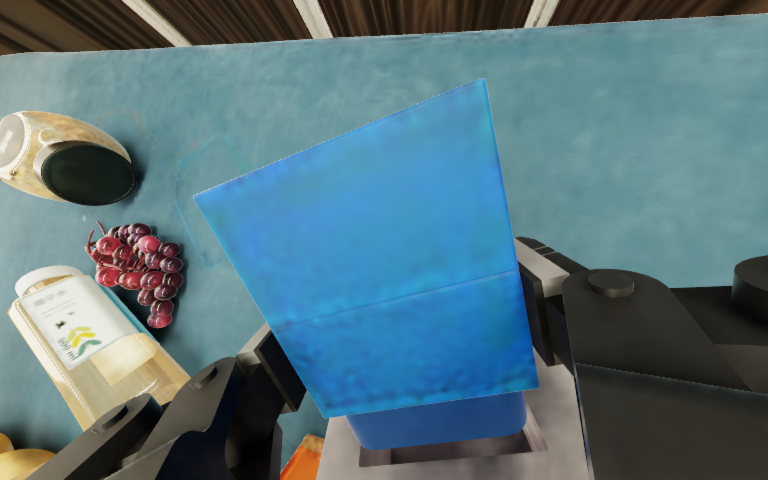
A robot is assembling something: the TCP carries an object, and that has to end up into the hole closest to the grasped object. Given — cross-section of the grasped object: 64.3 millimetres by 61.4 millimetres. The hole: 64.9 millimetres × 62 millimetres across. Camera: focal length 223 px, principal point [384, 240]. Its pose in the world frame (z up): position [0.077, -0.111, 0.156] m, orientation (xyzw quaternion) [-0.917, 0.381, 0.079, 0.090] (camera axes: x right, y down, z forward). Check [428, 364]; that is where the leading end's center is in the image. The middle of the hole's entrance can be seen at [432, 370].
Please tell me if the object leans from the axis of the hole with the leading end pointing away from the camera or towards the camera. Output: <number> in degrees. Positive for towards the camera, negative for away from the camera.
7
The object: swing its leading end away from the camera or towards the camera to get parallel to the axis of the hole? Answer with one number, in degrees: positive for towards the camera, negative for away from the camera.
-7
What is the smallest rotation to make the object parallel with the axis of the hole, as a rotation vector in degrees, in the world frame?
[6, -3, 0]
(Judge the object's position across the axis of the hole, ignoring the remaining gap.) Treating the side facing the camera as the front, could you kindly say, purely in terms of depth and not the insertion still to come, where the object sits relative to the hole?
In front of it
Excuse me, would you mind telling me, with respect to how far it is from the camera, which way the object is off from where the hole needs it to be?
Too near the camera
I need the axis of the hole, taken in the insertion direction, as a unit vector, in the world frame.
[-0.41, -0.71, -0.56]
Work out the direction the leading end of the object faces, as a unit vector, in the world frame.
[-0.44, -0.77, -0.46]
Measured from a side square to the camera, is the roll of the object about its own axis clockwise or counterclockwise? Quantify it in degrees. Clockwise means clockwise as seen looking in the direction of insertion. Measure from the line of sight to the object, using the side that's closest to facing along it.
clockwise, 11 deg
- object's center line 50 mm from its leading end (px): [394, 268]
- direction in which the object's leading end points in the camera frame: [0.32, 0.90, 0.31]
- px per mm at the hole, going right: 2.2
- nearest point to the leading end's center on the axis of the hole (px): [429, 362]
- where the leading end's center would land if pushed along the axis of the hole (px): [431, 373]
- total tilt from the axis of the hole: 7 deg
